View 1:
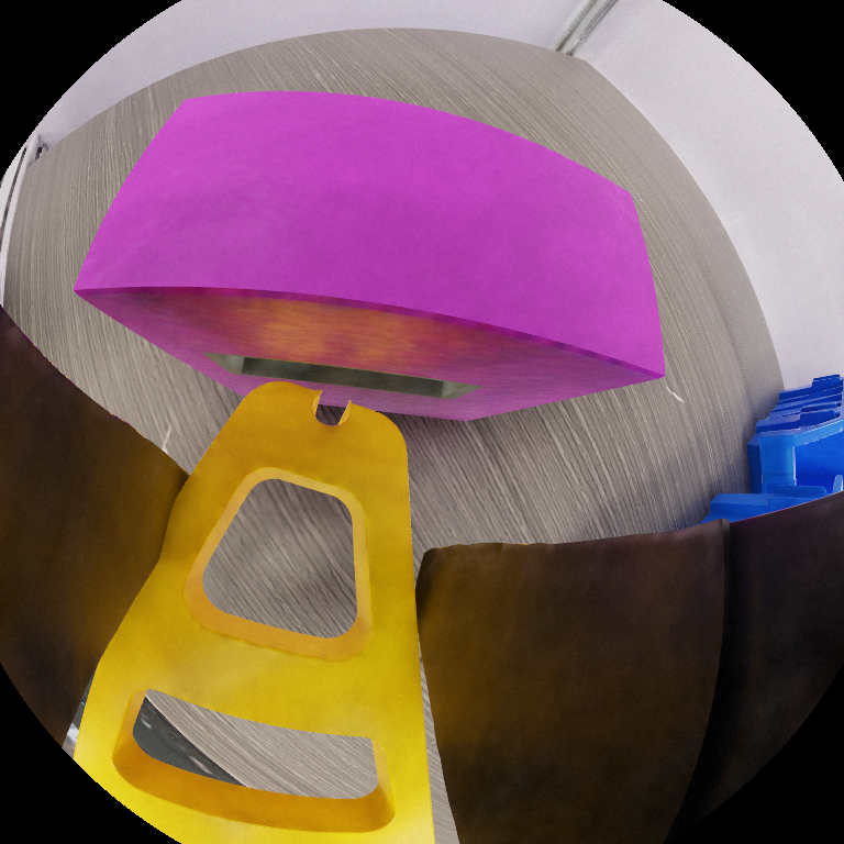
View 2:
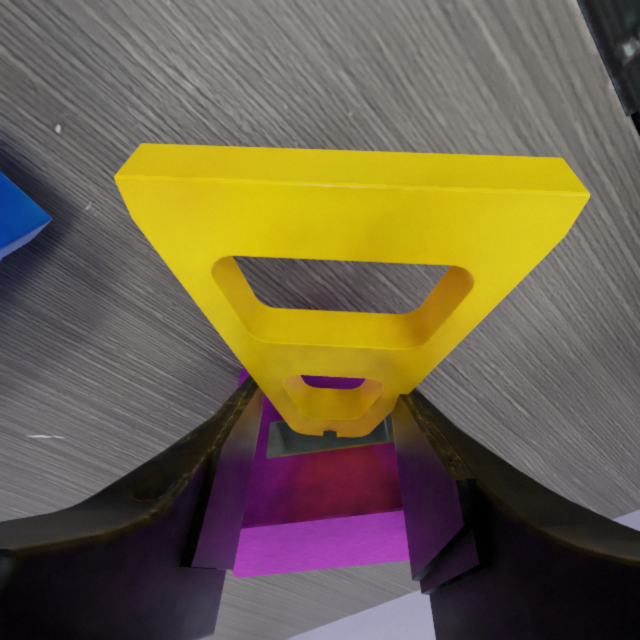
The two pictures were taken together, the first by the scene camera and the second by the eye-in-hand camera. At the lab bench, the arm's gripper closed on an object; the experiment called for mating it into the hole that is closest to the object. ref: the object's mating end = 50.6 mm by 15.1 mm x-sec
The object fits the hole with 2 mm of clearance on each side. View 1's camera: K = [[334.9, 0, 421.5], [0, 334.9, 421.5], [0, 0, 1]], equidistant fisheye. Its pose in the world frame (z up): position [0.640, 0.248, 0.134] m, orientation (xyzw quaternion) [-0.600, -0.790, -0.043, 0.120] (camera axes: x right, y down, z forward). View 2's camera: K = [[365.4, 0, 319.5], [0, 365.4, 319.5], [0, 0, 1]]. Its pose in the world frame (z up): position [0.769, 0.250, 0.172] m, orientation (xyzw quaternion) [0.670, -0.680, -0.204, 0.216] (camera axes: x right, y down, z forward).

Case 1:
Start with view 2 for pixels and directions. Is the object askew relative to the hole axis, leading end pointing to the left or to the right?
left
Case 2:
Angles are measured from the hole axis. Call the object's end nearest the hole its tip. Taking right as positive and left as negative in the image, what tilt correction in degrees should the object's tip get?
8°
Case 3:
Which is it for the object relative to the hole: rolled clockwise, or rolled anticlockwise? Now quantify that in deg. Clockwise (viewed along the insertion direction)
clockwise, 6°
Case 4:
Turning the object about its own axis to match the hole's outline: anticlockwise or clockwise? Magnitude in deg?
anticlockwise, 6°
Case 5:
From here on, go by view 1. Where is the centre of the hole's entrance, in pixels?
(341, 377)
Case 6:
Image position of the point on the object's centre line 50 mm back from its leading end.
(274, 626)
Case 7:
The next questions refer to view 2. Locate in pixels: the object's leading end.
(330, 421)
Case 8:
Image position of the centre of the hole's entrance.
(329, 431)
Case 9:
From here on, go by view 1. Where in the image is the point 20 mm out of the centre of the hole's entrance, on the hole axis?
(332, 463)
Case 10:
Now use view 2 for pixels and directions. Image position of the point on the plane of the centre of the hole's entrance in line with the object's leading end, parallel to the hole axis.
(332, 431)
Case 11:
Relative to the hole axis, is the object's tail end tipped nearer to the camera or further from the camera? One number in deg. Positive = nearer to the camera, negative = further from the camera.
17
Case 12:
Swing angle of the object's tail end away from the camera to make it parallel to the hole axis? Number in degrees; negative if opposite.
17
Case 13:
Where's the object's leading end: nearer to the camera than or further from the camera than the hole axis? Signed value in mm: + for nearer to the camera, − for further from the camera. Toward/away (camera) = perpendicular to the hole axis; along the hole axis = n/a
0.5
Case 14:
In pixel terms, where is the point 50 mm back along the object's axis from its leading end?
(334, 362)
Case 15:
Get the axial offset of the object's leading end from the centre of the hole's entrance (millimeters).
7.1 mm
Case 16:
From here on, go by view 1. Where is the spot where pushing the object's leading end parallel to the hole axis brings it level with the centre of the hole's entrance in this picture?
(335, 376)
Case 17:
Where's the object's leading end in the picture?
(331, 406)
